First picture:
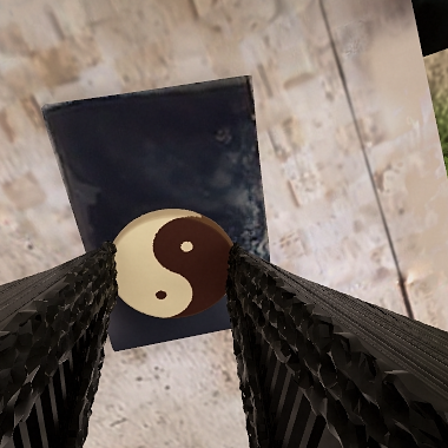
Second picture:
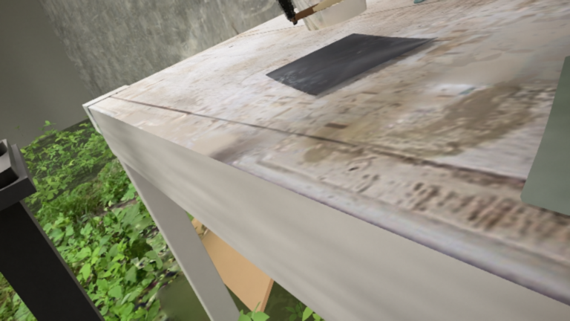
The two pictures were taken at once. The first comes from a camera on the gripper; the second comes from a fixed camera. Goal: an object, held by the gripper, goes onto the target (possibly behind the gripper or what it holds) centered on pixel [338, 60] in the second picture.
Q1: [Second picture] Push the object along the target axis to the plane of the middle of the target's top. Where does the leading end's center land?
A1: (338, 60)
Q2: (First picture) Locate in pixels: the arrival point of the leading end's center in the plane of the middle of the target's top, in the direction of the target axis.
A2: (174, 226)
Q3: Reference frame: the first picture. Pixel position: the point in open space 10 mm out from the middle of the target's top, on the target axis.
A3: (174, 236)
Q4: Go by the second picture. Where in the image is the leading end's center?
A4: (322, 9)
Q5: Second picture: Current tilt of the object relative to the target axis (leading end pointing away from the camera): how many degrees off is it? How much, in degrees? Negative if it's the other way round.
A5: -7
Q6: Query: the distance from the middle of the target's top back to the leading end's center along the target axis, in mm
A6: 34 mm
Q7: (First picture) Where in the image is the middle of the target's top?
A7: (174, 227)
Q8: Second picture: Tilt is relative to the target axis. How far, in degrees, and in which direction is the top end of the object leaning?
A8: 2° to the left
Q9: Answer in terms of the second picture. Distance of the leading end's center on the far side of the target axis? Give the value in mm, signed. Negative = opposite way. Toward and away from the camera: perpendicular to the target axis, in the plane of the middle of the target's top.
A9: -1
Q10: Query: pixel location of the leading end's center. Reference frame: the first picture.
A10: (173, 264)
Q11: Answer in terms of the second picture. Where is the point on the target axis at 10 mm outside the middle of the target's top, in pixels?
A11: (333, 45)
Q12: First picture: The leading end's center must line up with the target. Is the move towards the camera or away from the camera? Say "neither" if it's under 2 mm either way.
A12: neither
